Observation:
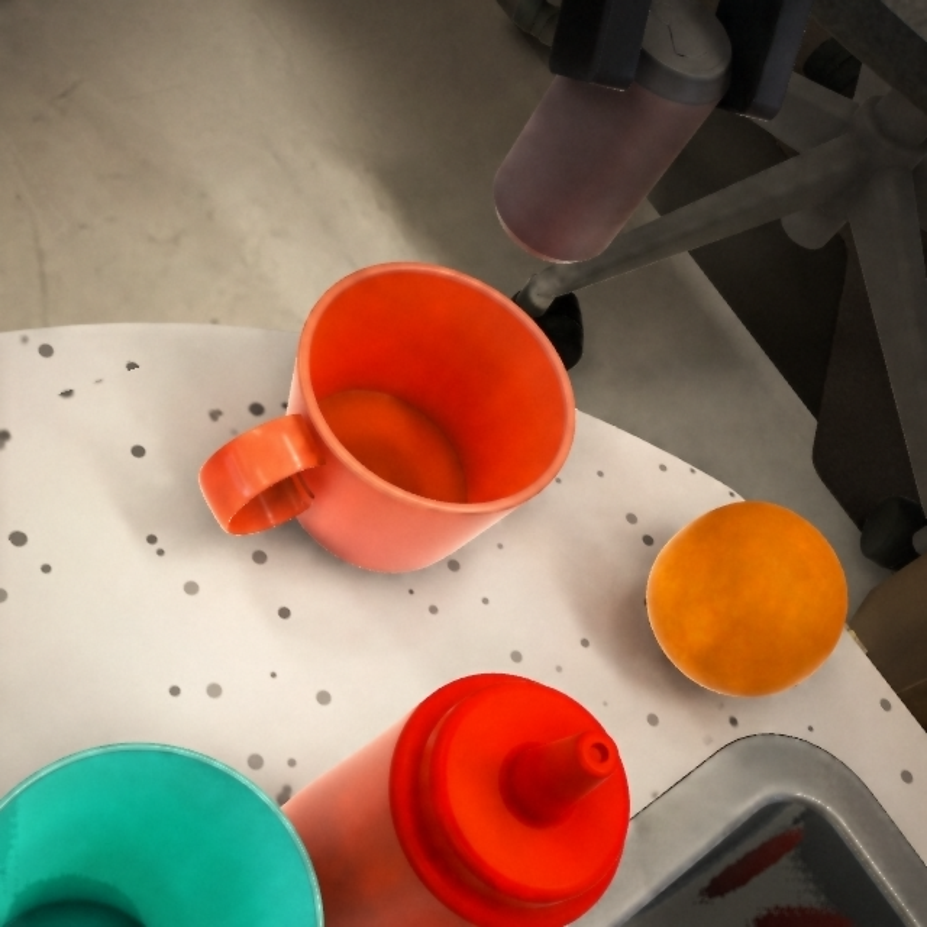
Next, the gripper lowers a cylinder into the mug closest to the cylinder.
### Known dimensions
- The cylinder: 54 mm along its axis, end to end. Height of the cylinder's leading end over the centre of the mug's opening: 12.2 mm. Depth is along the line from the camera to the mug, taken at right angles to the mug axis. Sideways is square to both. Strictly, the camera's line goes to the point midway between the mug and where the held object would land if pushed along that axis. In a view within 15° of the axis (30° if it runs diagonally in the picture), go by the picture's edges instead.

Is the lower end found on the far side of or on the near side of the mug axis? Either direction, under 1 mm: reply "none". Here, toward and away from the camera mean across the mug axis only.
far side
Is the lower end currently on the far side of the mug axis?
yes
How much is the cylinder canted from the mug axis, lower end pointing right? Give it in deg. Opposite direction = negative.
-1
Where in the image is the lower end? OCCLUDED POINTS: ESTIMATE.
(545, 218)
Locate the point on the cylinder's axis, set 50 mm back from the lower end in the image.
(665, 45)
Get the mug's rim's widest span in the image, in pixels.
272 px
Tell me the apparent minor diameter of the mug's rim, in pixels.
209 px
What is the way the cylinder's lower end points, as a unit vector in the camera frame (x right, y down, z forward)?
[-0.38, 0.48, 0.79]
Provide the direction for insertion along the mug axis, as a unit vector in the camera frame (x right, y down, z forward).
[-0.37, 0.48, 0.80]
